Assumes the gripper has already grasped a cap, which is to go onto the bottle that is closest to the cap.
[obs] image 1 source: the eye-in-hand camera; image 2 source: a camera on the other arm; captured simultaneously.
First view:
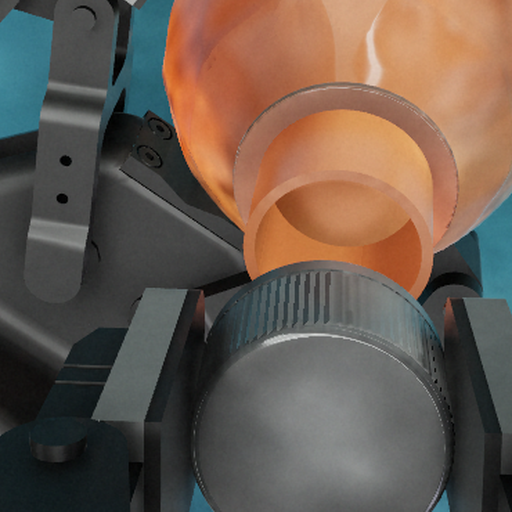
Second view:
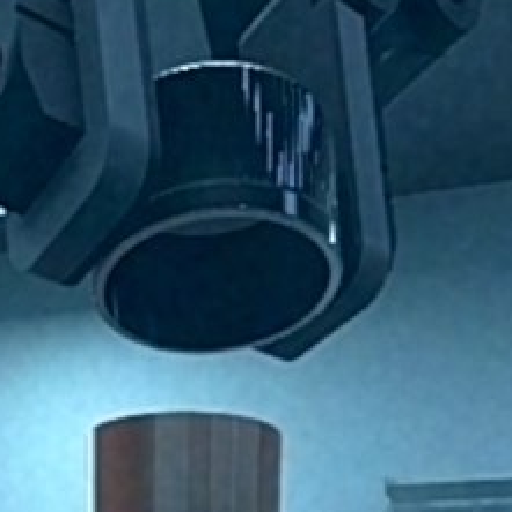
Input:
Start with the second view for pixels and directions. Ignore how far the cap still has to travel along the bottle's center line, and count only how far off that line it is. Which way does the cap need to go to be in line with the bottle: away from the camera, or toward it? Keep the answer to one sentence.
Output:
It needs to go away from the camera.
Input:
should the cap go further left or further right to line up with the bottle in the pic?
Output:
further left
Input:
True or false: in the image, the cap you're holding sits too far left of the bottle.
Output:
False
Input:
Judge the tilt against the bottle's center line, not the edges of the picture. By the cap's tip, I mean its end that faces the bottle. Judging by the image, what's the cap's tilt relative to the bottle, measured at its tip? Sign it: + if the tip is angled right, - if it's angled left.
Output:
4°
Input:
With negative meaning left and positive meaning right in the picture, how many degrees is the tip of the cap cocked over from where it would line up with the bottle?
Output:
4°
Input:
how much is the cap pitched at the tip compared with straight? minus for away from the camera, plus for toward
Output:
+10°
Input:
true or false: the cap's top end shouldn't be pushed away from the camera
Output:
true
